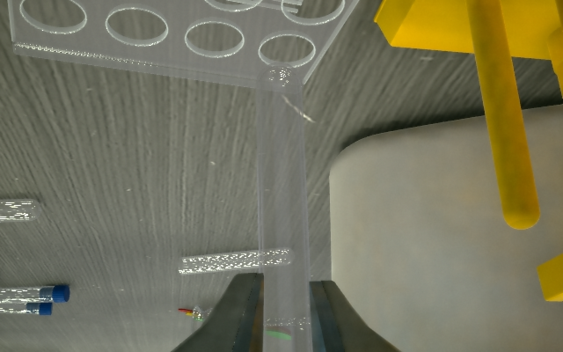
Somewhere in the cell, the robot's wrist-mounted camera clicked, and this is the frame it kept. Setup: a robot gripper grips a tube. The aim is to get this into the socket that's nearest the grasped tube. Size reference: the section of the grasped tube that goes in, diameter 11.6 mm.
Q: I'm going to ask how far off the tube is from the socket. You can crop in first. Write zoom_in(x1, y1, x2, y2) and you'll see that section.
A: zoom_in(160, 0, 410, 250)
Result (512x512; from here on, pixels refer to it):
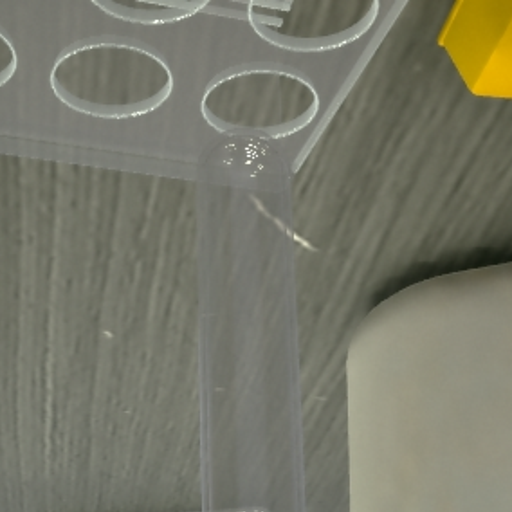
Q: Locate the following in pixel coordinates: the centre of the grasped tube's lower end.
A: (242, 131)
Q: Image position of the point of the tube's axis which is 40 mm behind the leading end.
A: (251, 454)
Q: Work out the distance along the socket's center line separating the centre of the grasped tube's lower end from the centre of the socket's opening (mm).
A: 3.4 mm
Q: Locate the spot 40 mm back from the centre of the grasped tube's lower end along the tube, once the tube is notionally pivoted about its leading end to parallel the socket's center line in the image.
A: (253, 437)
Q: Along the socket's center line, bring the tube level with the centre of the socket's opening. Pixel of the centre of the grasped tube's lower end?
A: (241, 108)
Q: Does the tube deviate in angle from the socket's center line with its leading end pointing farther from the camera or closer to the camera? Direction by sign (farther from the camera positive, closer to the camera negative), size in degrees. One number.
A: -10.3
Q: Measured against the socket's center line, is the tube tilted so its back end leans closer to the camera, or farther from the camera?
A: Farther
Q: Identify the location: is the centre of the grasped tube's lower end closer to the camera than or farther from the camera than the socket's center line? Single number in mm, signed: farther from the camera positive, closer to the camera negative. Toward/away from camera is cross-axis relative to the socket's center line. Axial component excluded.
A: 0.1
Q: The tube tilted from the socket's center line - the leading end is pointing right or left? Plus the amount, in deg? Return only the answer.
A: Right, 0.4°
